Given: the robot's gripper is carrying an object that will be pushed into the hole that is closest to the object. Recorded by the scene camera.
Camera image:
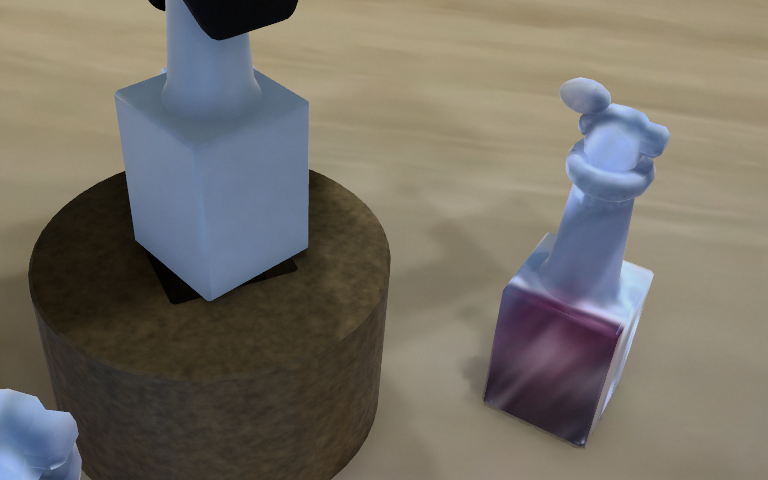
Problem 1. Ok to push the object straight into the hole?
No. Turn the object 17.1° clockwise, as seen from its tail end. Shift the object 1.5 mm to the left. Then push it straight in.
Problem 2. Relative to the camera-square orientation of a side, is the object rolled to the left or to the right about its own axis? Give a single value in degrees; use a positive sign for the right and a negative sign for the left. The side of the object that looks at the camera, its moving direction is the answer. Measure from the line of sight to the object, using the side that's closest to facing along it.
34.6
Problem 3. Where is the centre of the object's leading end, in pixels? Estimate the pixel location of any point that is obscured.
(222, 245)
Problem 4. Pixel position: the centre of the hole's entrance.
(214, 248)
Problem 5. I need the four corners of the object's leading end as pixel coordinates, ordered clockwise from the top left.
(133, 241), (233, 193), (310, 248), (209, 305)
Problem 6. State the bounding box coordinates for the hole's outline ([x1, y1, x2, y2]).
[132, 199, 299, 305]
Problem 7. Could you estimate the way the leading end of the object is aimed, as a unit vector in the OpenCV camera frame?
[-0.06, 0.78, 0.63]
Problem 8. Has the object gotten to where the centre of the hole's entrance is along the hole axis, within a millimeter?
Yes
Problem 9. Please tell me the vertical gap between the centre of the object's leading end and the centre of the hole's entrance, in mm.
0.5 mm
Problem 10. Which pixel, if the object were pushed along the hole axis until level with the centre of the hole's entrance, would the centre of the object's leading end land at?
(222, 247)
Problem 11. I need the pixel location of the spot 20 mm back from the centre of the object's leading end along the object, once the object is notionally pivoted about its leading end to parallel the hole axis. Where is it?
(217, 157)
